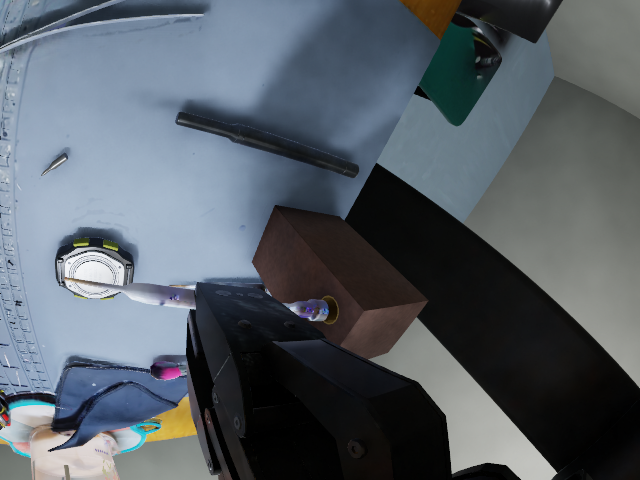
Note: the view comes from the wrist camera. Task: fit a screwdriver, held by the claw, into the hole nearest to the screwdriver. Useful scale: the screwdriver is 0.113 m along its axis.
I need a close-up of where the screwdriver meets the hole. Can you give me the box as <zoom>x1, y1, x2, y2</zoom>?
<zoom>260, 260, 360, 360</zoom>
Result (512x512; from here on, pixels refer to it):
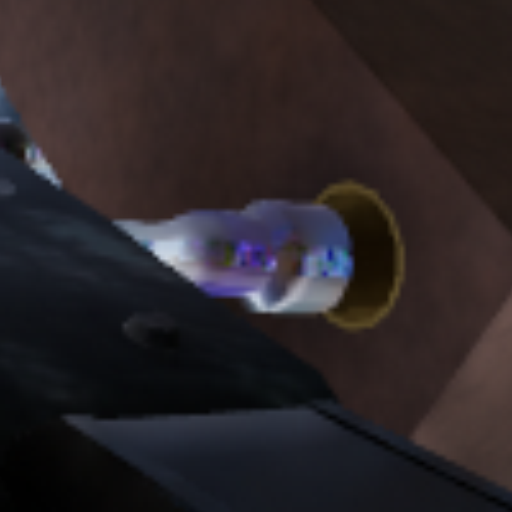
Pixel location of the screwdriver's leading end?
[315, 259]
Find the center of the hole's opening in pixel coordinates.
[349, 255]
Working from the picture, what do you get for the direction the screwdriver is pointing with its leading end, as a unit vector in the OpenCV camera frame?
[0.77, 0.18, 0.61]
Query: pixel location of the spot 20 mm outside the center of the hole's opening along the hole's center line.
[180, 272]
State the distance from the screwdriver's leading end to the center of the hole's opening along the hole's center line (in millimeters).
3
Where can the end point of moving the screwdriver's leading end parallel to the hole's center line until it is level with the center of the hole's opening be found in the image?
[335, 257]
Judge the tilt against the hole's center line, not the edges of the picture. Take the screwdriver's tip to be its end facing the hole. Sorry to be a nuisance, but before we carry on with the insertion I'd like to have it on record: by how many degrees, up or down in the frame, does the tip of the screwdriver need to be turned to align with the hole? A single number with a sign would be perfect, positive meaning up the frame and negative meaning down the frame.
+7°
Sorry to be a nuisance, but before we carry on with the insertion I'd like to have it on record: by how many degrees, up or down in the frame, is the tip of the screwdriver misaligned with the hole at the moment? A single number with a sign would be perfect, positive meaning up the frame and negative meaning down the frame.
-7°
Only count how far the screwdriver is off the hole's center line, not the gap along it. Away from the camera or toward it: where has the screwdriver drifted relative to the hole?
Away from it
